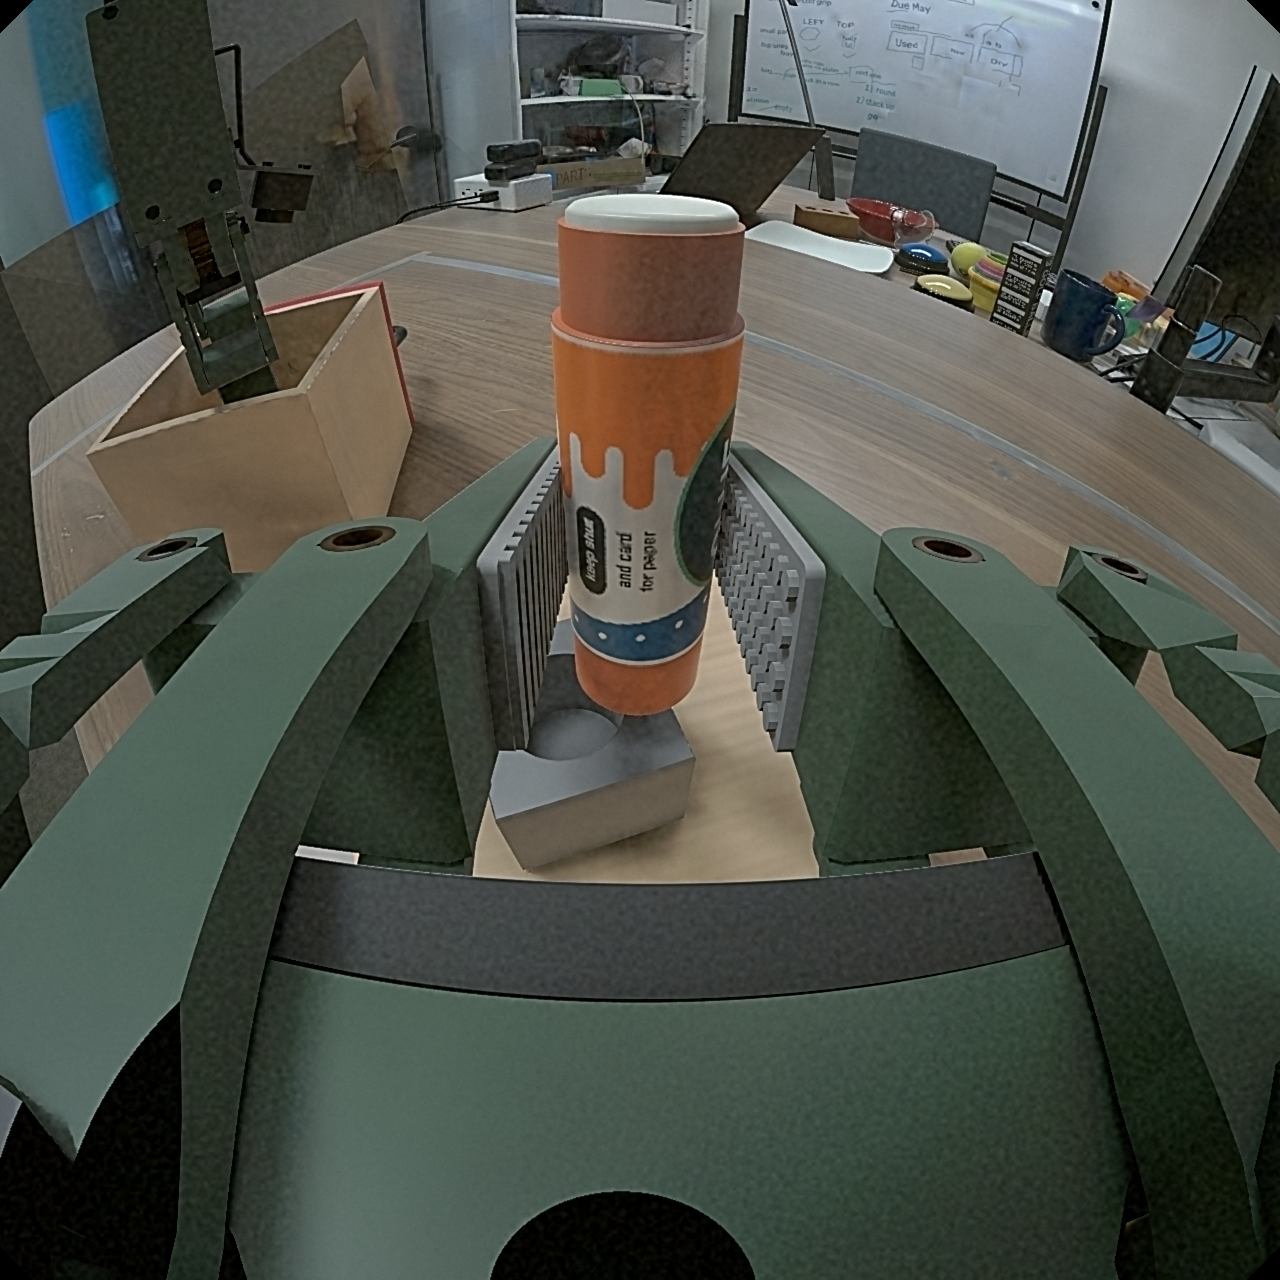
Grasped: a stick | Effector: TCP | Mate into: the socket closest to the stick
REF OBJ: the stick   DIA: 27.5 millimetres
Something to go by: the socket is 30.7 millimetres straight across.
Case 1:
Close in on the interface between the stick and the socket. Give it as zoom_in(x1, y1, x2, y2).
zoom_in(250, 80, 960, 790)
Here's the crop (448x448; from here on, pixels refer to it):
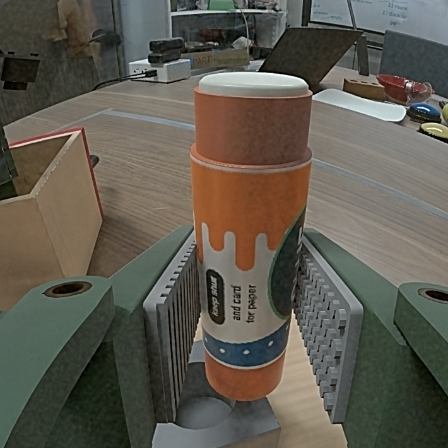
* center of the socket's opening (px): [197, 393]
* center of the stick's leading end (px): [244, 369]
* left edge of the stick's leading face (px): [205, 372]
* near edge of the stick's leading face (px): [248, 401]
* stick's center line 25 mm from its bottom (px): [245, 318]
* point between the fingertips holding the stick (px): [246, 264]
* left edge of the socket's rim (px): [157, 396]
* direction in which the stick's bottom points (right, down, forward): [-0.02, 0.66, 0.75]
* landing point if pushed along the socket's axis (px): [243, 391]

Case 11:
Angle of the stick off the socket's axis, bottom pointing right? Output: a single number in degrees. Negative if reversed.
-1

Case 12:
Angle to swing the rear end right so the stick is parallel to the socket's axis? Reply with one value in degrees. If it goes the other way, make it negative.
-1

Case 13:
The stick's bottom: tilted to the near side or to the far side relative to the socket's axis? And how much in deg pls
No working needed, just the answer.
4° to the near side

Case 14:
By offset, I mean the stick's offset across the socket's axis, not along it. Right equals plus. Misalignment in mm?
18 mm

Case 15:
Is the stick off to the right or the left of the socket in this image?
The right
